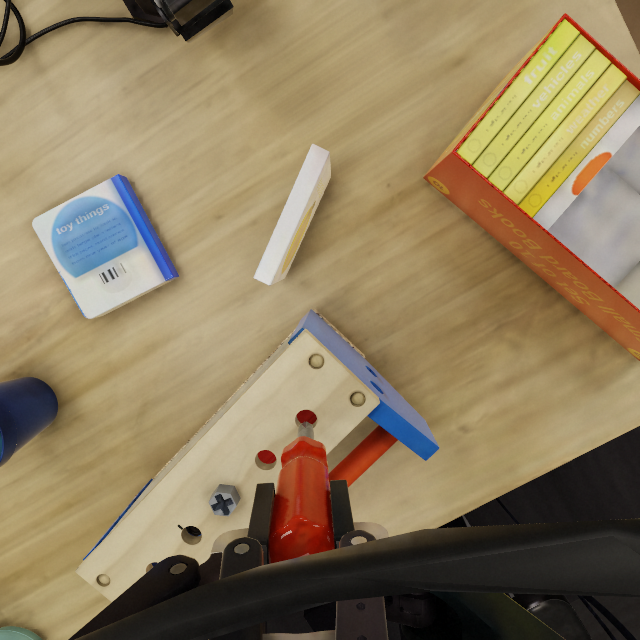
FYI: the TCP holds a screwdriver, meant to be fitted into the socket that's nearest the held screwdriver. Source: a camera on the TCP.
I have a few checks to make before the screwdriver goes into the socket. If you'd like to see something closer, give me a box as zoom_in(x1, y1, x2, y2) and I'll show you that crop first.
zoom_in(250, 370, 350, 470)
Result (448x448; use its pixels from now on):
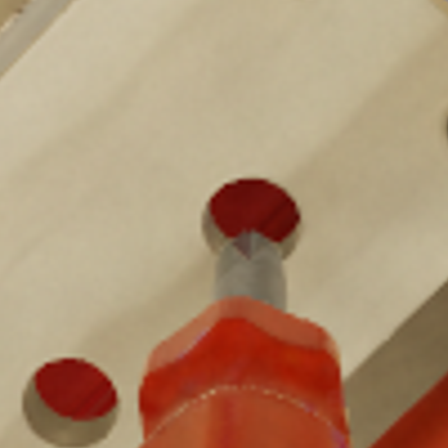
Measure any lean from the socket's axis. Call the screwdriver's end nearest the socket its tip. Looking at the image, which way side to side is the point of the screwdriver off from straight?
Left
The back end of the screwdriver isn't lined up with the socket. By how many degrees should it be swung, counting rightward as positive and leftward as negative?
-3°
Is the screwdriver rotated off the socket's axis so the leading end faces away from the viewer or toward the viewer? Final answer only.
away
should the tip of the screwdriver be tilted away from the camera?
no
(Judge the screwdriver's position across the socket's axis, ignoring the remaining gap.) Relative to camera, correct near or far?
Far
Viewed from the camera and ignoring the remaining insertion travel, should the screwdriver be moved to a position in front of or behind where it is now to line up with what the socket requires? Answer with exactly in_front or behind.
behind
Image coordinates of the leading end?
(250, 243)
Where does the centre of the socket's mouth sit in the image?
(251, 225)
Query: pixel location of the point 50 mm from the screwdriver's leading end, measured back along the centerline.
(246, 388)
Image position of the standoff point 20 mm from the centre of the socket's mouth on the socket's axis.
(241, 280)
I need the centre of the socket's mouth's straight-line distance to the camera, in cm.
29.5 cm
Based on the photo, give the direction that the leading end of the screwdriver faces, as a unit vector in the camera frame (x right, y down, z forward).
[-0.02, -0.10, 0.99]
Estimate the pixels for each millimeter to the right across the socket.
6.7
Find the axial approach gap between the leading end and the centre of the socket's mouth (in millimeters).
9.4 mm
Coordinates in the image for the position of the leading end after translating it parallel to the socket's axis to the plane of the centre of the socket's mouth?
(255, 219)
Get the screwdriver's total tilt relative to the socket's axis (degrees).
5°
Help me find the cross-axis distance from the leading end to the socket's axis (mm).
1.2 mm
